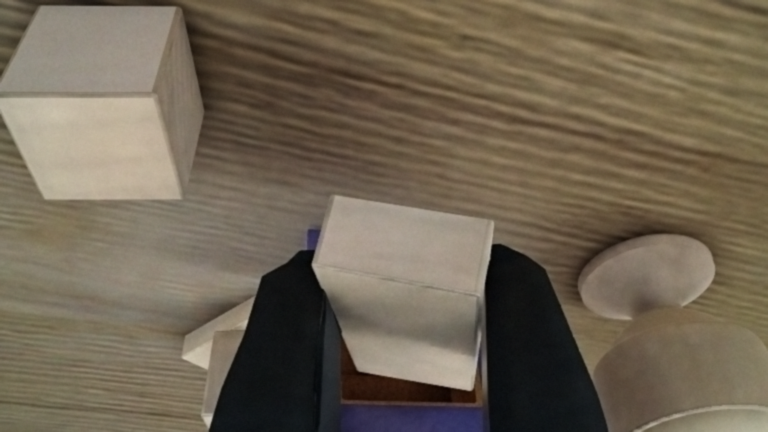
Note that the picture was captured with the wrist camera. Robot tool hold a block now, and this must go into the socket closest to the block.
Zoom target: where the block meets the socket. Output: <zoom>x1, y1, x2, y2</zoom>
<zoom>240, 0, 630, 390</zoom>
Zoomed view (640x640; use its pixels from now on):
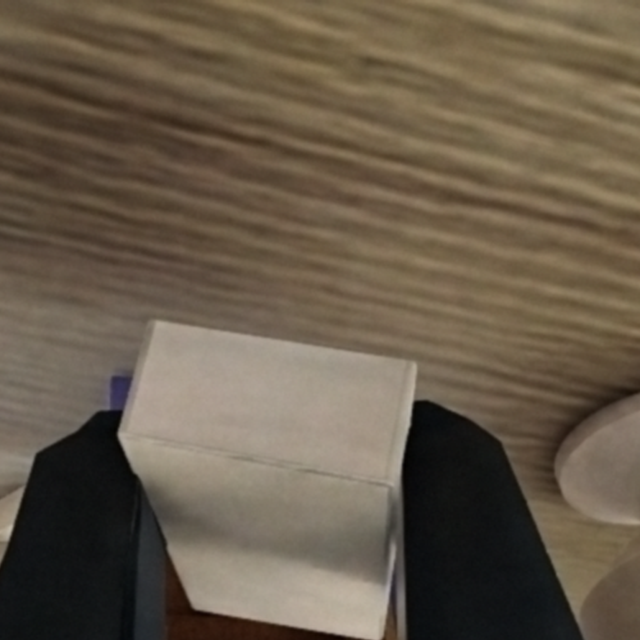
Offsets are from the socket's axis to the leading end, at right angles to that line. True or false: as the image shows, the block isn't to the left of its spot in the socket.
True
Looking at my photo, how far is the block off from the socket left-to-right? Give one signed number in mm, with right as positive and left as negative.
+2 mm
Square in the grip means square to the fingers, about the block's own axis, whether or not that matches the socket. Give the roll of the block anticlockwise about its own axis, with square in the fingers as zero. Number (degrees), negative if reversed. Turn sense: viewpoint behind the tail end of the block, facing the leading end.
-12
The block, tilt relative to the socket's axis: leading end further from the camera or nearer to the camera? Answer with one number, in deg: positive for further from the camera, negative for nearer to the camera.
16
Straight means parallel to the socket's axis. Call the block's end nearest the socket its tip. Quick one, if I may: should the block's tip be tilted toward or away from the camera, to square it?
Toward
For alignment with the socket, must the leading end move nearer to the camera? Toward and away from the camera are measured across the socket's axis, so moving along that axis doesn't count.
No
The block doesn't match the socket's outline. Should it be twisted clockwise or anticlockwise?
anticlockwise
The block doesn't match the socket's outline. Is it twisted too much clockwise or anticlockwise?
clockwise
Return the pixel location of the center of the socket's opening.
[274, 599]
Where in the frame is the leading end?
[292, 579]
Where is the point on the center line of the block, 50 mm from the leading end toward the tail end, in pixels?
[273, 439]
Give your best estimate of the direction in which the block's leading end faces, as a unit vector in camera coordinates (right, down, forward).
[0.09, 0.48, 0.87]
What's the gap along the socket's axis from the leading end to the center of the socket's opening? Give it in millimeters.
10 mm
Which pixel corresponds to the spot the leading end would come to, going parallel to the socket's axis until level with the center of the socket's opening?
[281, 613]
